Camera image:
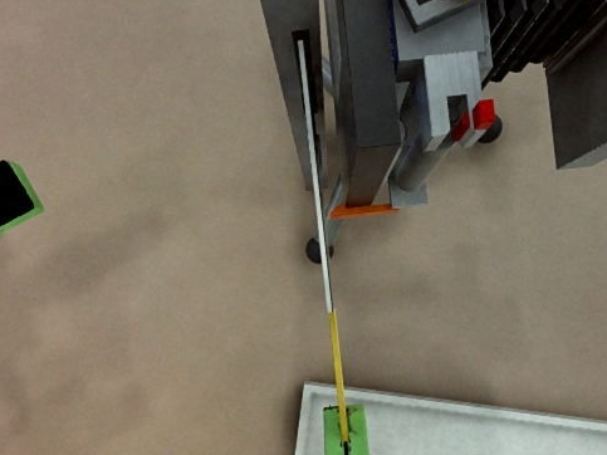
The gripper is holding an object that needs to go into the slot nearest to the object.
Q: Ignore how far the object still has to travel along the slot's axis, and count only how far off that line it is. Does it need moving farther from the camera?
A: No.

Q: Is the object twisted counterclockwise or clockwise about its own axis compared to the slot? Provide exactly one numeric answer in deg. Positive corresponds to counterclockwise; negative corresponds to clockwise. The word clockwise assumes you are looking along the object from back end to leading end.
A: 1

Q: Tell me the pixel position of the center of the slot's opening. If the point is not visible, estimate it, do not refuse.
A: [307, 79]

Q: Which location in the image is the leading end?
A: [307, 83]

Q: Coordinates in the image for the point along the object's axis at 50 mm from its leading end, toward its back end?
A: [321, 212]

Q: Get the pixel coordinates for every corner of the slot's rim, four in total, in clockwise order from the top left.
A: [291, 31], [310, 28], [317, 113], [304, 115]

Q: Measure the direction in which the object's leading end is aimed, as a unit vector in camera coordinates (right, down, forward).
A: [-0.11, -0.99, 0.02]

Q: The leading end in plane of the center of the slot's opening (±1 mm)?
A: yes

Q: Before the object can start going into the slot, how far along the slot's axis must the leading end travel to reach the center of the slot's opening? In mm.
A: 1 mm

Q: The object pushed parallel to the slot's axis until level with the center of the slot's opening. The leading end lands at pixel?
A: [307, 82]
